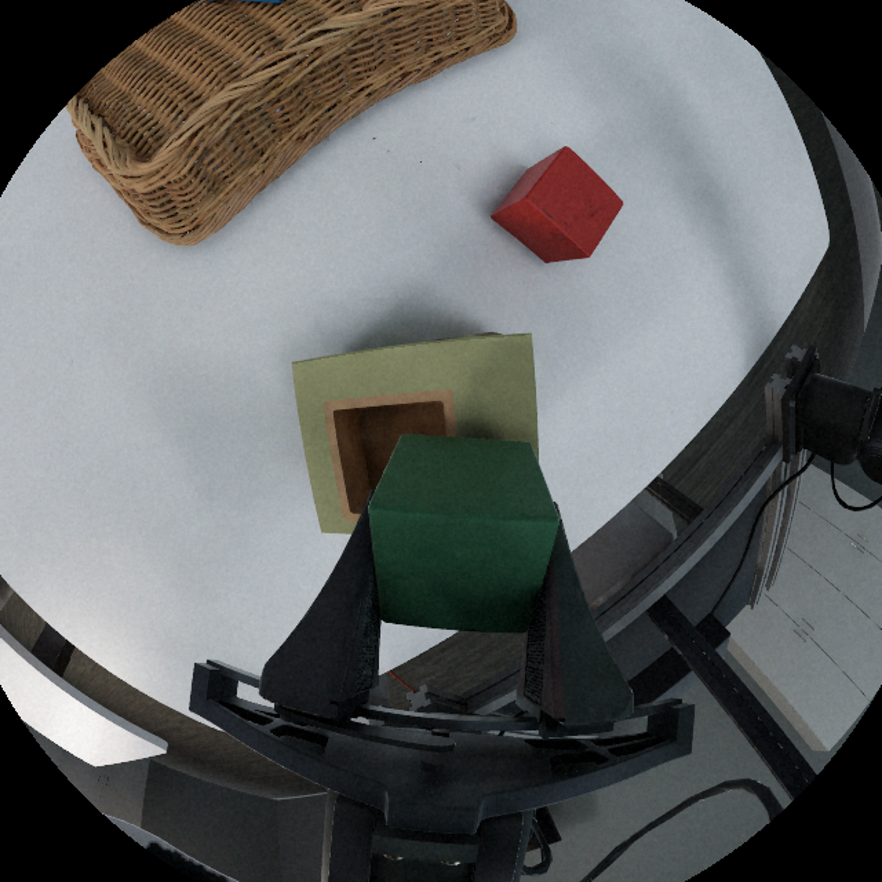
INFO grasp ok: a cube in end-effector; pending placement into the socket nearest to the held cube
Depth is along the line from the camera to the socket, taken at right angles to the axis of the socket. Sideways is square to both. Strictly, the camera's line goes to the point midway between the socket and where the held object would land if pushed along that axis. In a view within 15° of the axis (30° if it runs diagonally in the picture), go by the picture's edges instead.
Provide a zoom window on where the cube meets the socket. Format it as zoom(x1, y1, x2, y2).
zoom(290, 280, 740, 730)
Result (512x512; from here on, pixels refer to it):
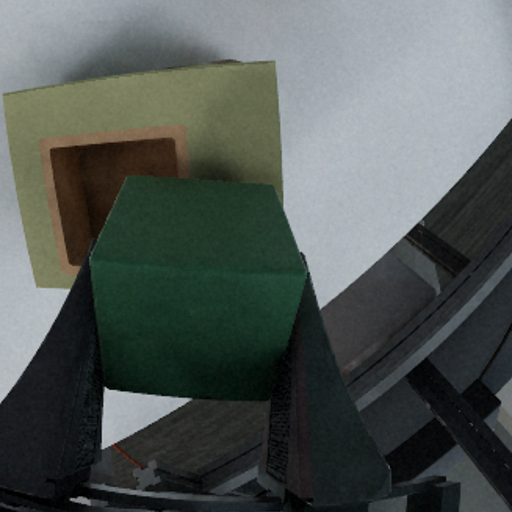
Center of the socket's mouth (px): [116, 206]
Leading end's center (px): [196, 242]
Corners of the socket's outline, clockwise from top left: [49, 148], [175, 137], [187, 265], [68, 265]
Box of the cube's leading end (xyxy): [126, 173, 275, 299]
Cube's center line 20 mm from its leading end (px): [194, 275]
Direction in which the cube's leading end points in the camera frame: [0.09, -0.39, 0.91]
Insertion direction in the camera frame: [0.16, -0.23, 0.96]
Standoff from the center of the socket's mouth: 11.0 mm
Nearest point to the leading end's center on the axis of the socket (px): [108, 215]
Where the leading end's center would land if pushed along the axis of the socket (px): [199, 231]

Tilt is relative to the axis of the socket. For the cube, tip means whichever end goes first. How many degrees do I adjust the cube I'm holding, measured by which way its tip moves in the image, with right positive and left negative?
8°

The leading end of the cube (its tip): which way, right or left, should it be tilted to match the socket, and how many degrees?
Right, 8°

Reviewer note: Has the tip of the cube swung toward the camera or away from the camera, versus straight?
The tip has swung 7° toward the camera.

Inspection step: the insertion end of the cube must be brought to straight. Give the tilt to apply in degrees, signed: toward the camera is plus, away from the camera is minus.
-7°

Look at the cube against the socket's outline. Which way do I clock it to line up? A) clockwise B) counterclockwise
B

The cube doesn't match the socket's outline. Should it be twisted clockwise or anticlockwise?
anticlockwise
